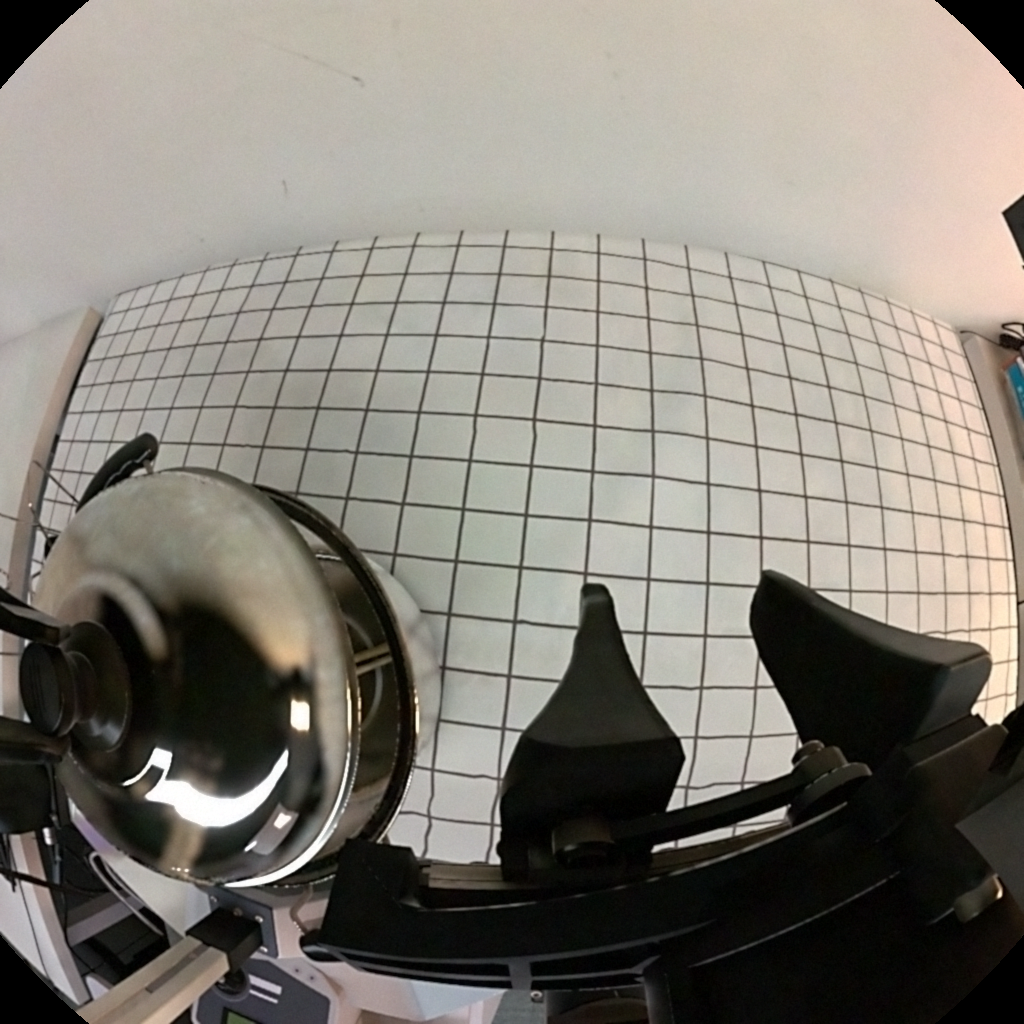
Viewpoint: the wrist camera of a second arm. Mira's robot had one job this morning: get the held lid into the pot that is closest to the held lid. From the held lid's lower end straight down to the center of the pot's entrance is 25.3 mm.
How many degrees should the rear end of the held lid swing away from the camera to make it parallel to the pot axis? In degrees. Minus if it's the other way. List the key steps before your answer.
If it were straight, the held lid would be seen about 45° from end-on
It's seen about 44° from end-on
Its rear end leans 45 - 44 = 1° closer to the camera, so its leading end points farther from the camera
So: 1

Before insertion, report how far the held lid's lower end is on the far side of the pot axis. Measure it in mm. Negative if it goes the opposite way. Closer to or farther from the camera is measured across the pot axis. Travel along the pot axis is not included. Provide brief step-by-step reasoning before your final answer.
Leading end at (162, 681), pot at (212, 692)
Gap along the axis ≈ 25.3 mm
Pushed straight in, it lands at (193, 679)
Its miss has a component of 16.3 px farther from the camera
Scale that way ≈ 1.33 px/mm
Offset = 16.3 / 1.33 = 12.3 mm
So: 12.3

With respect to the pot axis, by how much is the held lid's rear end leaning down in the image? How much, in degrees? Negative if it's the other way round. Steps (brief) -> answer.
Leading end at (162, 681)
50 mm back along its center line: (87, 686)
If it were straight, that would be at (86, 685)
The difference has a component of 1.3 px down in the image
At about 2.47 px/mm, that's 1.3 / 2.47 = 0.5 mm
Its rear end leans asin(0.5 / 50) = 1° that way, so its leading end points up in the image
So: 1

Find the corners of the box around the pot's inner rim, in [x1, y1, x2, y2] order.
[93, 486, 411, 882]

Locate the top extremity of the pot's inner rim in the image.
(194, 493)

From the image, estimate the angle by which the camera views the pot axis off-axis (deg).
40

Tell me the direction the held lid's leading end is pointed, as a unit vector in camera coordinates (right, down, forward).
[0.01, 0.25, 0.97]
